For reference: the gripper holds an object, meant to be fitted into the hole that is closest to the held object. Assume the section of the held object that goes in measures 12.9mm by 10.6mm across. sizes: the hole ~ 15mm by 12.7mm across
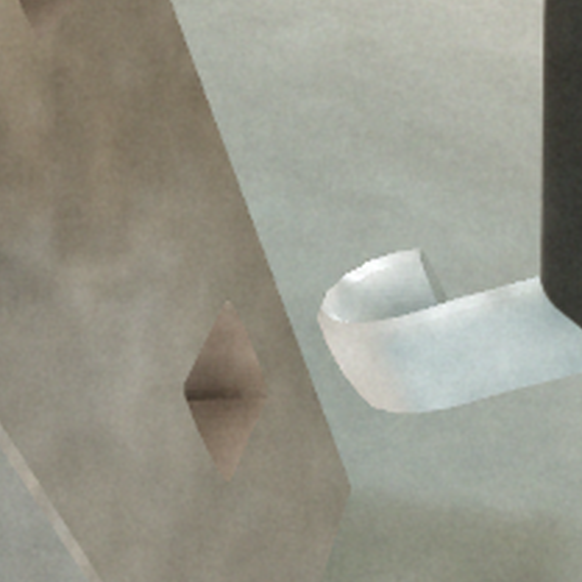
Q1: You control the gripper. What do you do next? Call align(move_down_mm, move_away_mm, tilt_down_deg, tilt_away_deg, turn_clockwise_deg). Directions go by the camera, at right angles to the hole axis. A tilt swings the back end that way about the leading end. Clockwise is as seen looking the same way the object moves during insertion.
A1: align(3.6, 2.9, 11, 3, -1)
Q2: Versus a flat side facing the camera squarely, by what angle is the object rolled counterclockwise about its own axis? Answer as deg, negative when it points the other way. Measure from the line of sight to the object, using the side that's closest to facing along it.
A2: 33
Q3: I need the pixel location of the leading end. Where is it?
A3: (338, 348)
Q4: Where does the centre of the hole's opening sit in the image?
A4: (228, 390)
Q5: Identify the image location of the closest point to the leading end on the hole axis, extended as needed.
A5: (351, 386)
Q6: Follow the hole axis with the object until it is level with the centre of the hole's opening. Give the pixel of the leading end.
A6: (212, 354)
